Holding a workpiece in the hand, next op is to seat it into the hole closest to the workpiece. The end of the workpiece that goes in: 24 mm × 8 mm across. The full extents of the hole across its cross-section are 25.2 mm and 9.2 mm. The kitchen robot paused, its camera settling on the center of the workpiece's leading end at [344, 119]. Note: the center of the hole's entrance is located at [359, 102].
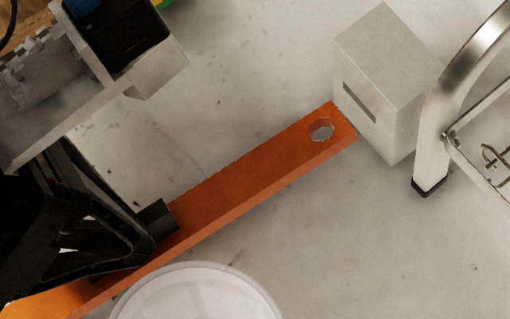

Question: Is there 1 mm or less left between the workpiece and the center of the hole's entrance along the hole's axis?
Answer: No
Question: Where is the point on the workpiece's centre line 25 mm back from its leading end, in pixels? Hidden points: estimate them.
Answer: [301, 146]
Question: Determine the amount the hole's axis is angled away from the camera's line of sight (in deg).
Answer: 76
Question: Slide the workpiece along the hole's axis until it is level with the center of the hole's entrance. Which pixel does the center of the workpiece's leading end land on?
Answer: [363, 105]
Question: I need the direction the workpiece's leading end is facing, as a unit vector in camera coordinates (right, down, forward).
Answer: [0.84, -0.53, 0.08]
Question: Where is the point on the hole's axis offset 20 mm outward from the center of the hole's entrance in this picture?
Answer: [327, 126]
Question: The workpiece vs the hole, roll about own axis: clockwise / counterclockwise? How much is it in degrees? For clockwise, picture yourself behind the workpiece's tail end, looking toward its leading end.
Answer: 18 degrees counterclockwise
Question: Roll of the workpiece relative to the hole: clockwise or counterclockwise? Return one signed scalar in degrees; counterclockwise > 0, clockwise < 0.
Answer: 18
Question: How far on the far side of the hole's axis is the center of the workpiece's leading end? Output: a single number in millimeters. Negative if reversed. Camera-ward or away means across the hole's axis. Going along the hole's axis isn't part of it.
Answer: -2.5
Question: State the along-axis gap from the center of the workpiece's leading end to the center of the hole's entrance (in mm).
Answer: 11.6
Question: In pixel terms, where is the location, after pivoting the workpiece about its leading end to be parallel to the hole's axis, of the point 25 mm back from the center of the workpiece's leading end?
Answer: [304, 150]
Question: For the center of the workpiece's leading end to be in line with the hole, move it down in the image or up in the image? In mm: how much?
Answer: 2.3 mm up
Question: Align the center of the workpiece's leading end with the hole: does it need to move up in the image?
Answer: Yes
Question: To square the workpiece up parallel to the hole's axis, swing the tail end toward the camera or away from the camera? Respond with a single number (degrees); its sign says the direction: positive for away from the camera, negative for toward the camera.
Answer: -5
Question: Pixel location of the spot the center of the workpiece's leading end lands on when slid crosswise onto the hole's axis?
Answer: [341, 116]
